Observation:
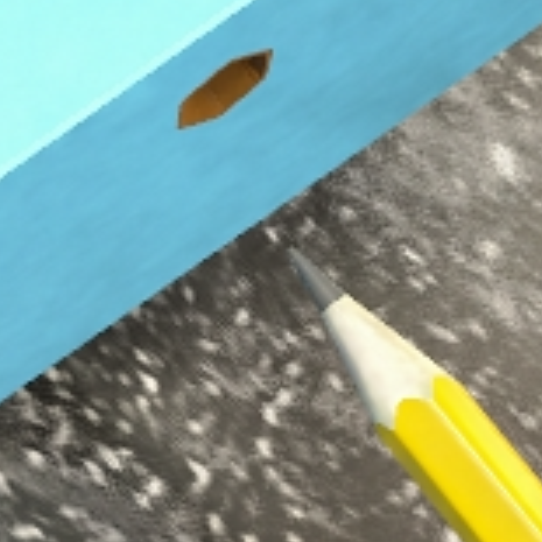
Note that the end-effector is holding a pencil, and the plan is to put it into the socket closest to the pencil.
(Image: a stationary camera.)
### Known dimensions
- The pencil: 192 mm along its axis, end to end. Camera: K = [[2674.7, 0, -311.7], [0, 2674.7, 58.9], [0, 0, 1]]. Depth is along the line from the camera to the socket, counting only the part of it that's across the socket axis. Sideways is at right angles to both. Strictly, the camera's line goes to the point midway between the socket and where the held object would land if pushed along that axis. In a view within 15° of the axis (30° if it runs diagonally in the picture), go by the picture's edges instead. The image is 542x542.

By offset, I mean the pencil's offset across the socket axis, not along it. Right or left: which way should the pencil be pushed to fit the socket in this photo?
It should be pushed to the right.
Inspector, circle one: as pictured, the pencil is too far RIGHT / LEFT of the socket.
Left
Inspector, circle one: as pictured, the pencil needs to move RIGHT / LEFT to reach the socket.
Right
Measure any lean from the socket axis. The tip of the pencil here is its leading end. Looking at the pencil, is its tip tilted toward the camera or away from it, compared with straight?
toward
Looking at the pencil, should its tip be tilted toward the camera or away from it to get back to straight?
away
